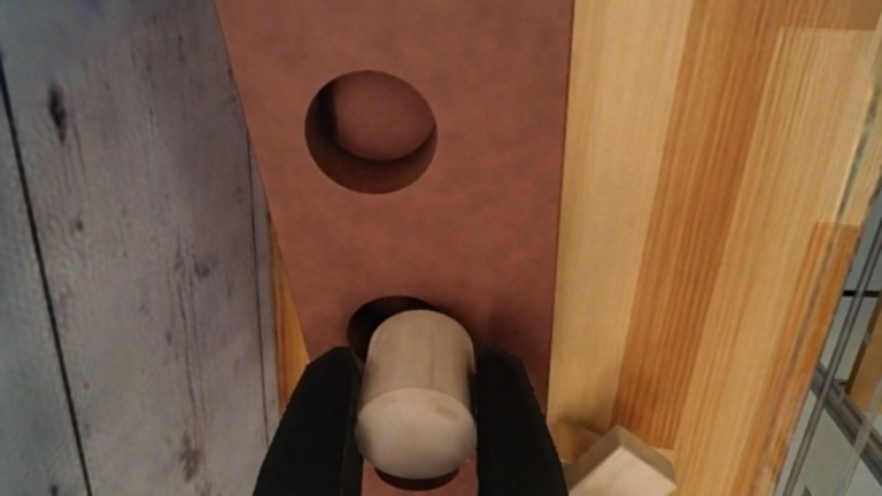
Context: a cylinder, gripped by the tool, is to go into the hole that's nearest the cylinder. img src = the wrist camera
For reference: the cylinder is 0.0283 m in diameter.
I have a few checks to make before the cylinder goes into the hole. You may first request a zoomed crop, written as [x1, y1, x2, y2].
[280, 246, 530, 496]
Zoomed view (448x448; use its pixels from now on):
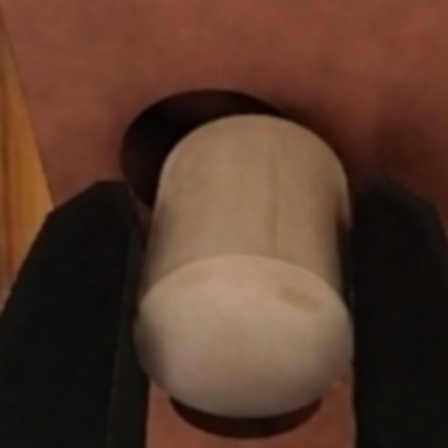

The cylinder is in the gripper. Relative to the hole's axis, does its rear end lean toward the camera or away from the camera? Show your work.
If it were straight, the cylinder would be seen about 45° from end-on
It's seen about 39° from end-on
Its rear end leans 45 - 39 = 6° toward the camera, so its leading end points away from the camera
Answer: toward

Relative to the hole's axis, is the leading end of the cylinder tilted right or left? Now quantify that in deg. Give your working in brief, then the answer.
Leading end at (253, 189)
30 mm back along its center line: (243, 341)
If it were straight, that would be at (249, 357)
The difference has a component of 6.9 px left
At about 7.9 px/mm, that's 6.9 / 7.9 = 0.9 mm
Its rear end leans asin(0.9 / 30) = 2° that way, so its leading end points right
Answer: 2° right

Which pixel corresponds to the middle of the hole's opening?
(213, 161)

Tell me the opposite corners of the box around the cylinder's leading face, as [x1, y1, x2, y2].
[160, 113, 346, 259]

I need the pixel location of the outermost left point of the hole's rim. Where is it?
(119, 158)

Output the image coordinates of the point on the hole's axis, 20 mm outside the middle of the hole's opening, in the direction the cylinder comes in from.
(206, 260)

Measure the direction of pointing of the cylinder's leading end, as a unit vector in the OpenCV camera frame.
[0.01, -0.48, 0.88]

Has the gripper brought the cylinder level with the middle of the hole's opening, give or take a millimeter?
no

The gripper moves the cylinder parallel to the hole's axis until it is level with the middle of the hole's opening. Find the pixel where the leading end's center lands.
(254, 162)
